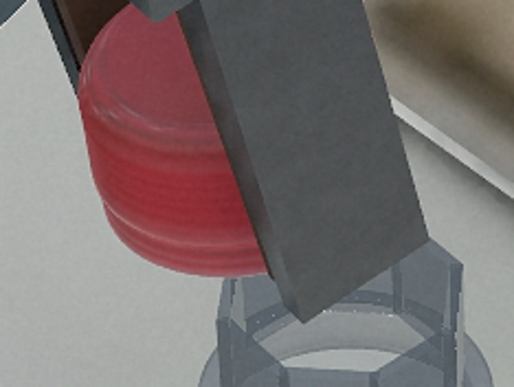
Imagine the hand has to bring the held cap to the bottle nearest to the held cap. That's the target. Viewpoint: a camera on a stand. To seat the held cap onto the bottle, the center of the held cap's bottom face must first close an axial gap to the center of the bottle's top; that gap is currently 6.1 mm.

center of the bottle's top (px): (339, 292)
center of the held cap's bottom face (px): (249, 177)
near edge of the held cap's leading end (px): (253, 278)
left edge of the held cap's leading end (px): (103, 198)
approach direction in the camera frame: [0.06, 0.78, 0.62]
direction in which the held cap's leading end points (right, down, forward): [0.18, 0.79, 0.58]
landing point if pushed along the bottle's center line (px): (252, 218)
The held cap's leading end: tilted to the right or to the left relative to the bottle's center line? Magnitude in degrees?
right, 7°
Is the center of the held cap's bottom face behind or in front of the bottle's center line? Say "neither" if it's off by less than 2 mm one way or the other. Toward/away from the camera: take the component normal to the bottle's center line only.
behind
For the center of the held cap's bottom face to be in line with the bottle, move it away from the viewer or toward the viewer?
toward
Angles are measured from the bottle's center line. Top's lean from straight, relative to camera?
2° away from the camera.
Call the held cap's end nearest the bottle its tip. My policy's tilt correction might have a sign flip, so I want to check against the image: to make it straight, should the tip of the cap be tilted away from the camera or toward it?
The tip should be tilted away from the camera.
